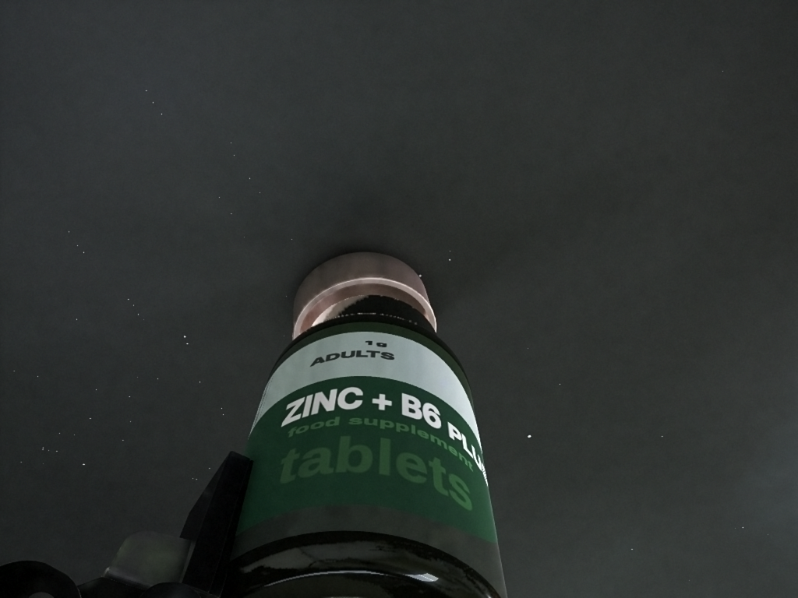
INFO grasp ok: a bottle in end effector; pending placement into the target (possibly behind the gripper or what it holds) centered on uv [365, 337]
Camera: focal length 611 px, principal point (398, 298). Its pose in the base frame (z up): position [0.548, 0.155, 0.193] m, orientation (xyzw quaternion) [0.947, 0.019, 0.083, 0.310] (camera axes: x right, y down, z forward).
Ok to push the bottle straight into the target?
No. Swing the bottle's back end 7° right and 10° away from the camera, pivoting on its leading end. Move the bottle 1.5 mm left and 2.2 mm away from the camera. Then slide it straight in.

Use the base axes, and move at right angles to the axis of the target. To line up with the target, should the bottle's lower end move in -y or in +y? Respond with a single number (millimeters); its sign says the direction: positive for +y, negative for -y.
-2.4

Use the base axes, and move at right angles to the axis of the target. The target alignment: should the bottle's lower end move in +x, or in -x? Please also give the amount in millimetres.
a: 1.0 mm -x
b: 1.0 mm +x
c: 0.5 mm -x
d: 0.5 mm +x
a

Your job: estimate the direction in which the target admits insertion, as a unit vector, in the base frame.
[0.00, 0.00, -1.00]

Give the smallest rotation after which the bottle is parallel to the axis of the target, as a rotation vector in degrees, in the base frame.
[9, 9, 0]
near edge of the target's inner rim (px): (356, 283)
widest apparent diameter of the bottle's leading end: 135 px
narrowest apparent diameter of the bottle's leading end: 115 px
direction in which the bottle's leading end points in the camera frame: [0.00, -0.45, 0.89]
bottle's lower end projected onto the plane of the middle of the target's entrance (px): (368, 331)
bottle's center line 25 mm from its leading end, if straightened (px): (381, 406)
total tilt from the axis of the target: 13°
